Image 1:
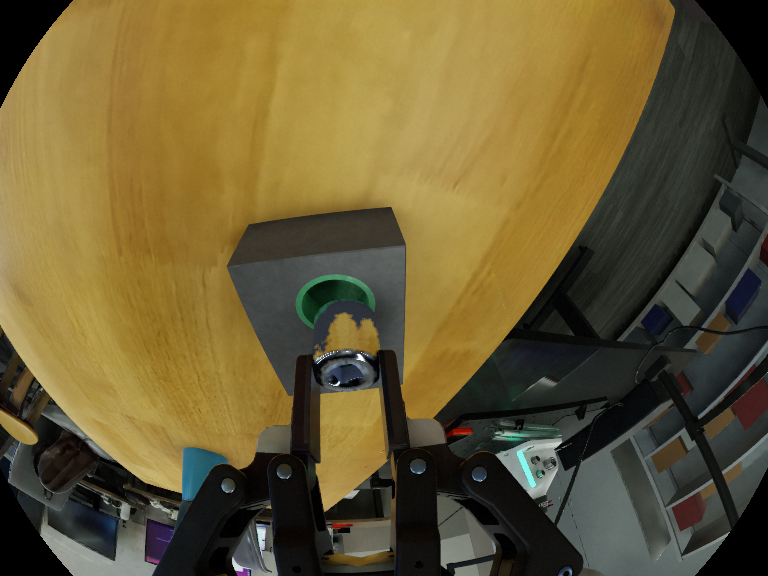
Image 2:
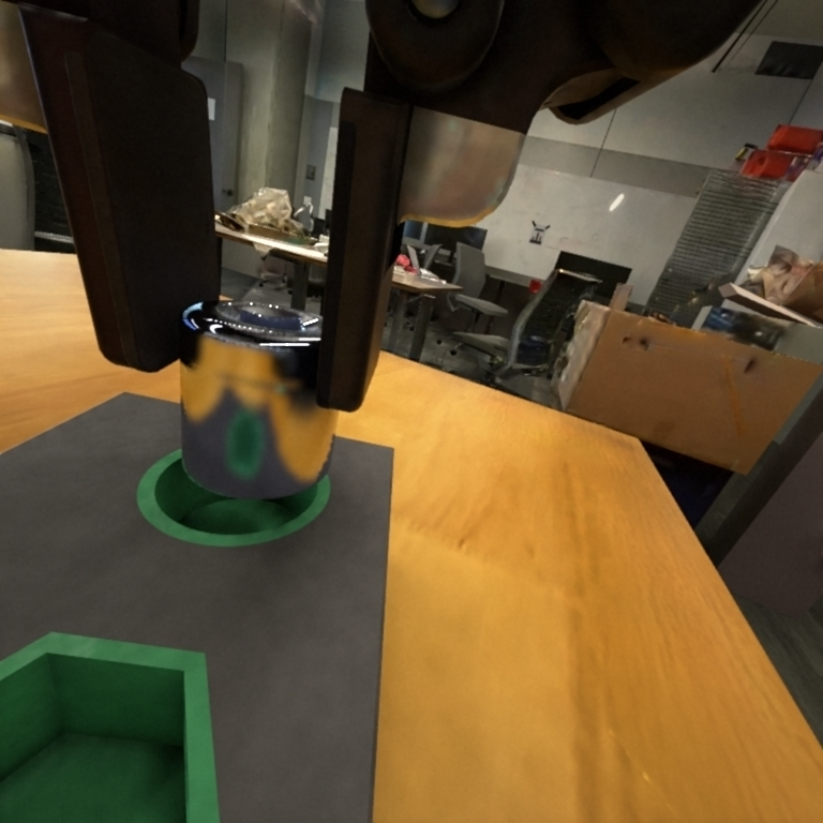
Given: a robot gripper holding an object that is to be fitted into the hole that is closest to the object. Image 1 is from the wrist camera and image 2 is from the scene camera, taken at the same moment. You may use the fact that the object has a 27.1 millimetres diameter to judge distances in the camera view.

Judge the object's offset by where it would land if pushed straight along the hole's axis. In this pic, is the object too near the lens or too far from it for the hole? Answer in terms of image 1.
Too far

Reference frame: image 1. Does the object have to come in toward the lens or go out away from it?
in

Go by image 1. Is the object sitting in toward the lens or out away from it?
out

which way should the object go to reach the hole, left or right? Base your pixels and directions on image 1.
left

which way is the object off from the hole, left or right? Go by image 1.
right
